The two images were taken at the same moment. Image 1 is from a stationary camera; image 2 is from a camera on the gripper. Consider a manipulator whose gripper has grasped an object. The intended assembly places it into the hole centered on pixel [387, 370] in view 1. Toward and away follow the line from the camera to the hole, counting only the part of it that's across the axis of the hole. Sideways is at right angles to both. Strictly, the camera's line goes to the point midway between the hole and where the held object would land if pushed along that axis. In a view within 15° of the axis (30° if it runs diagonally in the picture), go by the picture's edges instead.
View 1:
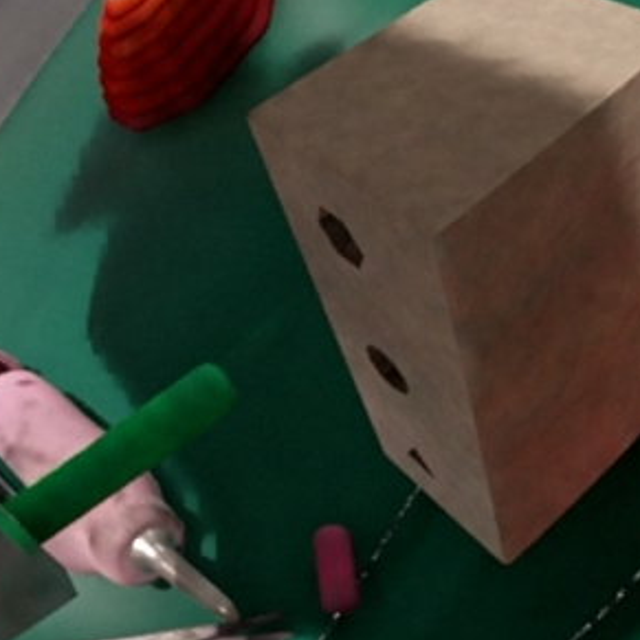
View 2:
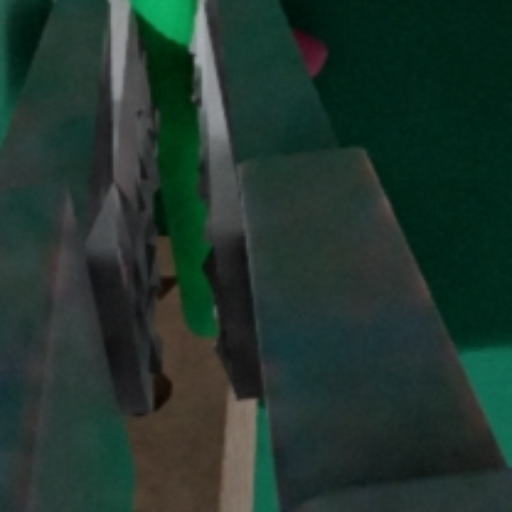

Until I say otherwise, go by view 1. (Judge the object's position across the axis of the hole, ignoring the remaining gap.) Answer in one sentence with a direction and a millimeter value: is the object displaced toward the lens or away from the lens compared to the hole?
It is displaced 4.6 mm away from the lens.
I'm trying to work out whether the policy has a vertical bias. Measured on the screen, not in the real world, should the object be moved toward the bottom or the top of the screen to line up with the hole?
Bottom
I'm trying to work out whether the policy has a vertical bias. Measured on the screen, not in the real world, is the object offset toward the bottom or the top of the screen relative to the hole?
Top
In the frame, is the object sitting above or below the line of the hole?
Above
